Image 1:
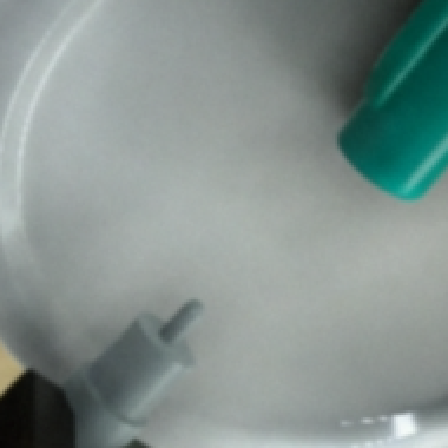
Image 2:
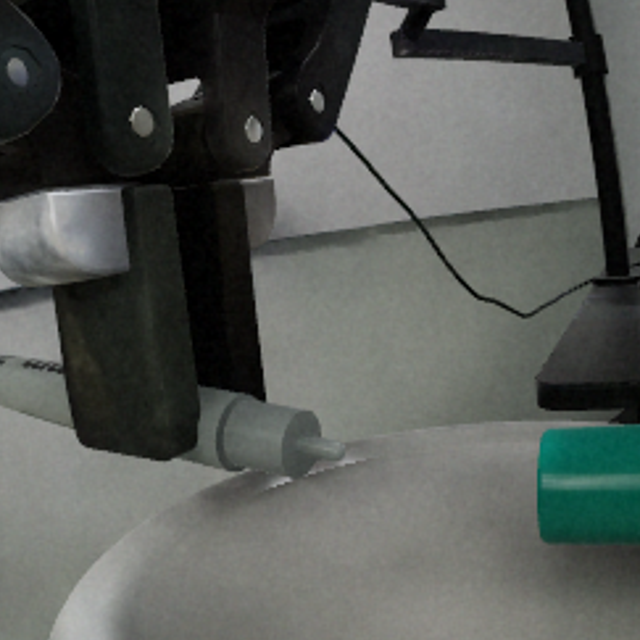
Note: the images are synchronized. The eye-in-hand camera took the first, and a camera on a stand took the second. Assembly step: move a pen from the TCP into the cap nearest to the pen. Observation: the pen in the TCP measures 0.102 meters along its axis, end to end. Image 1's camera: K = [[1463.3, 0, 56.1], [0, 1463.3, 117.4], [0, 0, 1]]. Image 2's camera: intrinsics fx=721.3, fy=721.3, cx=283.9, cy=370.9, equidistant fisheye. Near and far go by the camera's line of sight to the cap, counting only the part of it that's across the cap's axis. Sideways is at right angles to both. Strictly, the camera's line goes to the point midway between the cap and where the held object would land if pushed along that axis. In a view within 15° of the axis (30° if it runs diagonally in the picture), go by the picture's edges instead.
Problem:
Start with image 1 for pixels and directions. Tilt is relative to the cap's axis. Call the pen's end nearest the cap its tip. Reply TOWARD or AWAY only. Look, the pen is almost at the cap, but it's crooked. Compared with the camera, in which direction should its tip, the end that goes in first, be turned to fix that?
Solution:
TOWARD
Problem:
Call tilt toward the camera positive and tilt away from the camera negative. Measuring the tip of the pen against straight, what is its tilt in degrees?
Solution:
-11°
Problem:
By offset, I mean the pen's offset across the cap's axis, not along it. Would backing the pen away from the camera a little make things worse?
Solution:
No
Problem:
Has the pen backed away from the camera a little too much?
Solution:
No
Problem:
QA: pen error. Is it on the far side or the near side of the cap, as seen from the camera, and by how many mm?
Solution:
Near side, 4.5 mm
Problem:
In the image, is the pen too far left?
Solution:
Yes
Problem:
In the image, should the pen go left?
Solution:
No
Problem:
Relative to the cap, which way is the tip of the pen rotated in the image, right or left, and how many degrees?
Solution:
Right, 4 degrees
